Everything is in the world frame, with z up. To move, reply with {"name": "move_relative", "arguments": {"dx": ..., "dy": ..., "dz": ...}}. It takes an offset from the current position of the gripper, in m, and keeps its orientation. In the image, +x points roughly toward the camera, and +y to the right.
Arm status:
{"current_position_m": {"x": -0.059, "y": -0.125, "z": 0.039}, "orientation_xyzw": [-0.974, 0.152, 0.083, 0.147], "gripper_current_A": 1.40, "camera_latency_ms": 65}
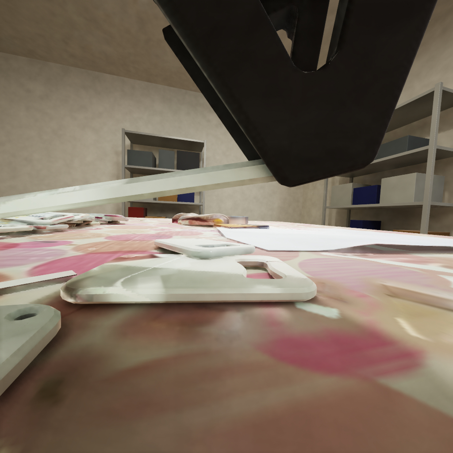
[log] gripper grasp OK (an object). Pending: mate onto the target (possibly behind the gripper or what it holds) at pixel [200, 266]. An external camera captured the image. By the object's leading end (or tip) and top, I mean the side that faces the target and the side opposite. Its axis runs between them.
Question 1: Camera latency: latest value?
65 ms

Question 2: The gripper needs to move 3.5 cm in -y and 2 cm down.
{"name": "move_relative", "arguments": {"dx": 0.000, "dy": -0.035, "dz": -0.020}}
